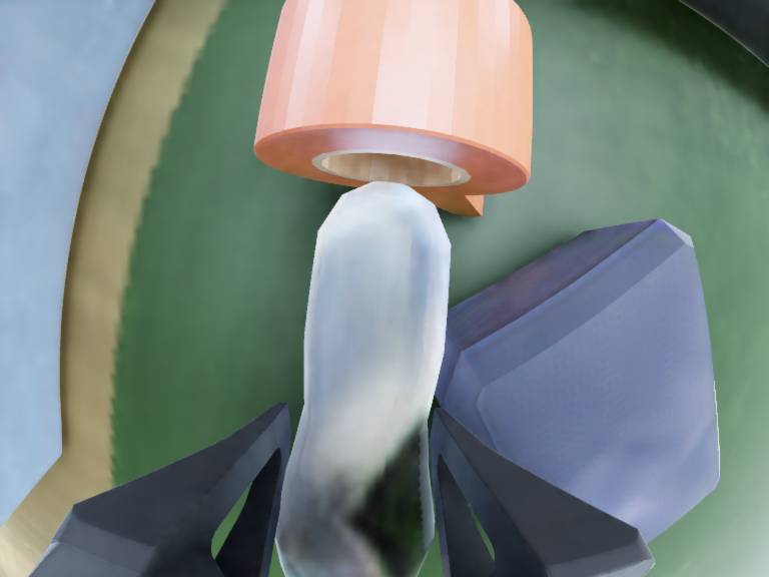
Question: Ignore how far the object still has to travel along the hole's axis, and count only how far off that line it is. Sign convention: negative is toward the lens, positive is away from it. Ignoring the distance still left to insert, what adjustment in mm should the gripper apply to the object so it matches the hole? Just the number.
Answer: -2.2
